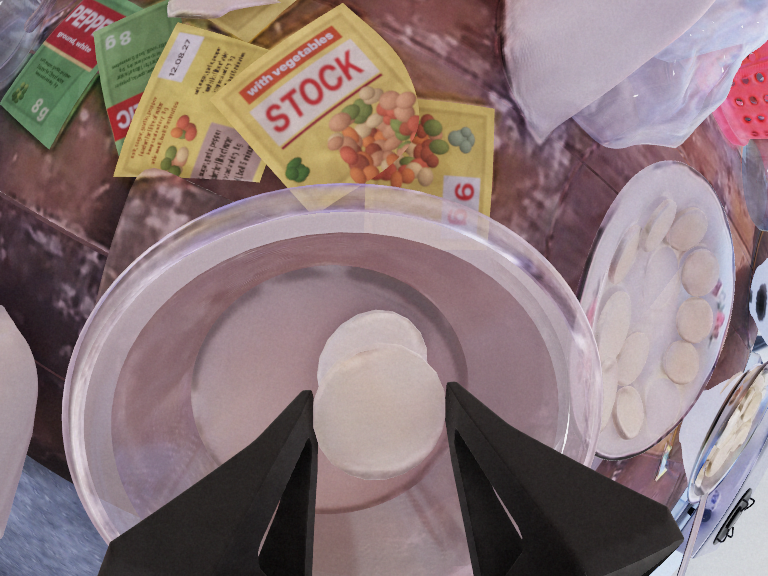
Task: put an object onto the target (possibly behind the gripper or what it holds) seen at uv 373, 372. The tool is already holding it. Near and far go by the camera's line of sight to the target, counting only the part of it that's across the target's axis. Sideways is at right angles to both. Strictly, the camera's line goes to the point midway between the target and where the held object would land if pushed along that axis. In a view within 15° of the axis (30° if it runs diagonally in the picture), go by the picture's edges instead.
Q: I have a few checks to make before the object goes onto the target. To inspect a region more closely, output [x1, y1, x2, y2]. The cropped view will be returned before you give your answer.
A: [190, 220, 490, 520]
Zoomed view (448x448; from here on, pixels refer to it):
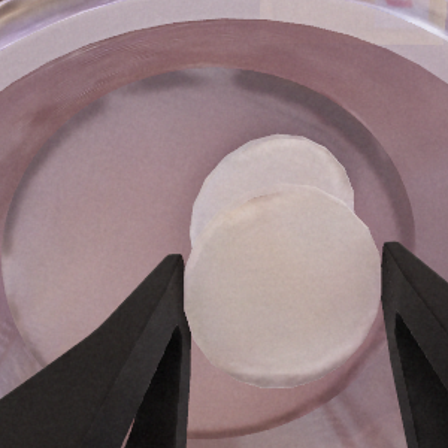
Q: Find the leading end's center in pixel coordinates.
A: [283, 288]
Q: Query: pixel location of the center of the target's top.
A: [274, 228]
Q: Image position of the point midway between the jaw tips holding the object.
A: [284, 271]
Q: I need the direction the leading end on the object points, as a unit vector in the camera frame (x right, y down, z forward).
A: [-0.22, -0.15, 0.96]
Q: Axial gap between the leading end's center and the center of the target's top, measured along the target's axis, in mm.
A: 40 mm
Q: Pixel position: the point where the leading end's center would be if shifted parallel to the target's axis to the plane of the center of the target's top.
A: [253, 219]
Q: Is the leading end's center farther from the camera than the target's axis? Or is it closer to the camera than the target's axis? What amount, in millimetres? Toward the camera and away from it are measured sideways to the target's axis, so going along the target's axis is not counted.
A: 5 mm closer
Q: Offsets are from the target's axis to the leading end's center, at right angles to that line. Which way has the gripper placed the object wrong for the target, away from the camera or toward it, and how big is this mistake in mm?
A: Toward the camera, 5 mm.
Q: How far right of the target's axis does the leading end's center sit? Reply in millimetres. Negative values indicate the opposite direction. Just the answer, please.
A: -4
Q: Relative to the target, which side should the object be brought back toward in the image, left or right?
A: Right
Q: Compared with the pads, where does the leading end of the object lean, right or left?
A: Left
